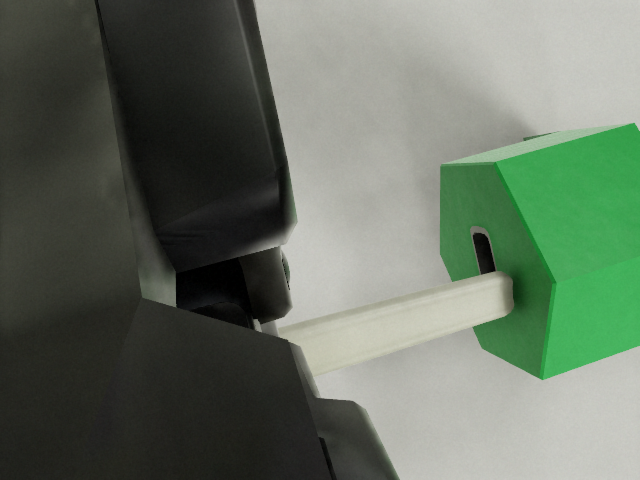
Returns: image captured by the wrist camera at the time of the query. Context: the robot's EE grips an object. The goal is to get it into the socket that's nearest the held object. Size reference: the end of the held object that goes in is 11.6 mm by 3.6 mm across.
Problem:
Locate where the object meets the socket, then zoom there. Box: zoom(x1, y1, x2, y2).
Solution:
zoom(320, 100, 630, 410)
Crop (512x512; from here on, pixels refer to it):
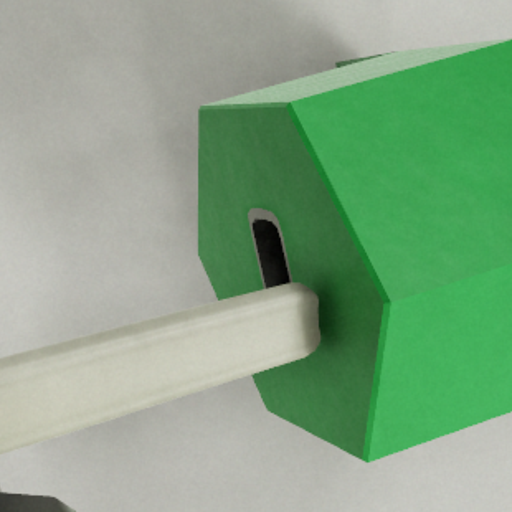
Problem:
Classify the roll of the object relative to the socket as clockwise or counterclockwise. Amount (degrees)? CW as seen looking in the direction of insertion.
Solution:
Clockwise, 16°
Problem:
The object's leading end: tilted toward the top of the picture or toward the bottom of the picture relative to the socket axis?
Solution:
Down
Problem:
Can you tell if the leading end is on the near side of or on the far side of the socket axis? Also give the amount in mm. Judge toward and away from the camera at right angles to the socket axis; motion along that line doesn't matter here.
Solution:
Near side, 9 mm
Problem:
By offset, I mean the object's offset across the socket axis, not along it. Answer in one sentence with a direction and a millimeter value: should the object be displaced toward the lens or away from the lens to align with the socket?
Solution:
It should be displaced 9 mm away from the lens.
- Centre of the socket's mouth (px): (275, 274)
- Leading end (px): (315, 315)
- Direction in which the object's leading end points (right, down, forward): [0.95, -0.25, 0.20]
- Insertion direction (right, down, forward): [0.94, -0.27, 0.20]
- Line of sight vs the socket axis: 66°
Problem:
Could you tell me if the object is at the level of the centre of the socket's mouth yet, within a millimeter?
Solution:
Yes
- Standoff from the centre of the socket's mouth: 1 mm
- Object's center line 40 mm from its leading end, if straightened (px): (31, 407)
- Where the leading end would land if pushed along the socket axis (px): (319, 314)
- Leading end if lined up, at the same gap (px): (271, 275)
